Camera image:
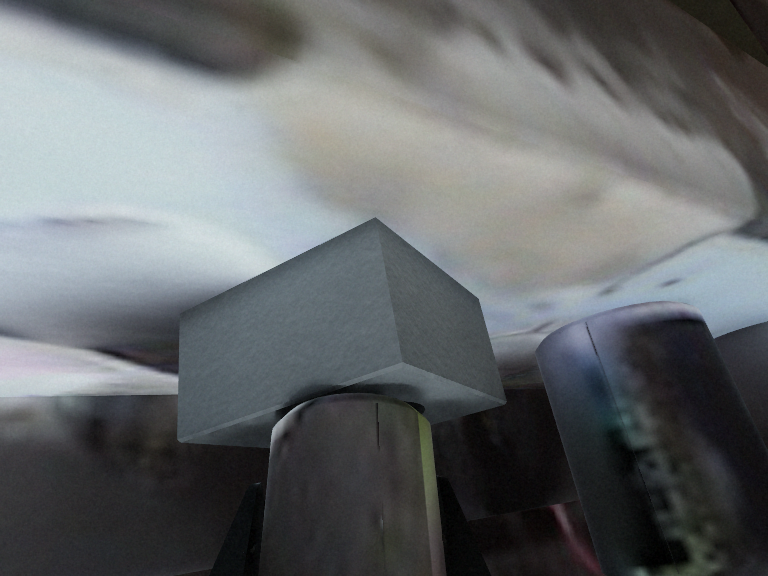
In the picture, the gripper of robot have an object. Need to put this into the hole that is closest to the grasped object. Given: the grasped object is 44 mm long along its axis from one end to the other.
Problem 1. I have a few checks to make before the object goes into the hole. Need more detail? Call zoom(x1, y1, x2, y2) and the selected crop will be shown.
zoom(120, 176, 520, 576)
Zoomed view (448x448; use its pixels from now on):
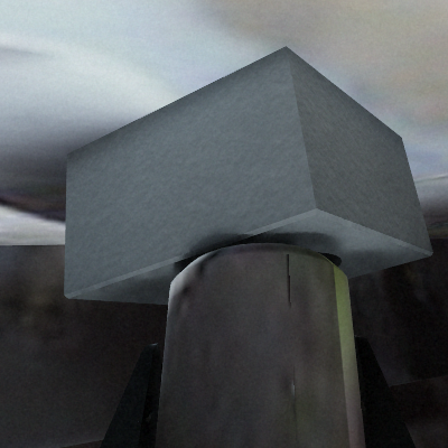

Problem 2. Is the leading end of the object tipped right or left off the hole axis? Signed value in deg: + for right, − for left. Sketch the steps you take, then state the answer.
Leading end at (259, 273)
20 mm back along its center line: (259, 423)
If it were straight, that would be at (279, 423)
The difference has a component of 19.5 px left
At about 7.69 px/mm, that's 19.5 / 7.69 = 2.5 mm
Its back end leans asin(2.5 / 20) = 7° that way, so its leading end points right
So: 7

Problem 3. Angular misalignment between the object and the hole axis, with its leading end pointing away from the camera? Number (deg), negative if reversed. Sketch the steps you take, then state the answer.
If it were straight, the object would be seen about 78° from end-on
It's seen about 68° from end-on
Its back end leans 78 - 68 = 10° toward the camera, so its leading end points away from the camera
So: 10

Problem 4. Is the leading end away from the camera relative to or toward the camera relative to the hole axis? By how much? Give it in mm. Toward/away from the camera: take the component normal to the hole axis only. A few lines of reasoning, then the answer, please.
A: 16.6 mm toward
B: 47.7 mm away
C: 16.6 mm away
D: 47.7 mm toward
Leading end at (259, 273), hole at (256, 277)
Gap along the axis ≈ 2.9 mm
Pushed straight in, it lands at (256, 254)
Its miss has a component of 22.4 px toward the camera
Scale that way ≈ 1.35 px/mm
Offset = 22.4 / 1.35 = 16.6 mm
So: A
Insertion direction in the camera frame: [-0.16, -0.88, 0.44]
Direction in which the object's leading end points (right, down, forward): [-0.04, -0.80, 0.60]
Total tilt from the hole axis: 13°
